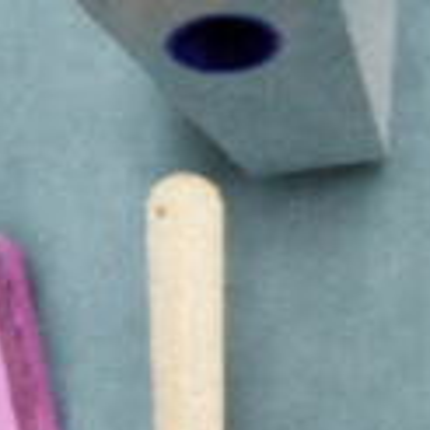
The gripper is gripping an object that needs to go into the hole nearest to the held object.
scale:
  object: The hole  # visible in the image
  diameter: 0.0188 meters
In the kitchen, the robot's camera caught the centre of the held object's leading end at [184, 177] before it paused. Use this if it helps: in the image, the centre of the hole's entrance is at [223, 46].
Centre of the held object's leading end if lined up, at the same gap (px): [224, 173]
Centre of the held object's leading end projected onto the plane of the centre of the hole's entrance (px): [181, 53]
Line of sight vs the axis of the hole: 66.3°

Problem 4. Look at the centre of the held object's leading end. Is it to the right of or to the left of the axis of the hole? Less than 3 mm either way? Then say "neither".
Left

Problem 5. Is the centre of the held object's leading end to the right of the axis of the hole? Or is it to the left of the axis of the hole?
Left
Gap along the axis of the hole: 20.6 mm

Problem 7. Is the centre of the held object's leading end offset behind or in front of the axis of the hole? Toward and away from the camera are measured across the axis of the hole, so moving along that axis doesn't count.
Behind

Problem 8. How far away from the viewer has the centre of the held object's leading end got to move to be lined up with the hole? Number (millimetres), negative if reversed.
-2.1
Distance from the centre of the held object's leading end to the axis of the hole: 8.1 mm
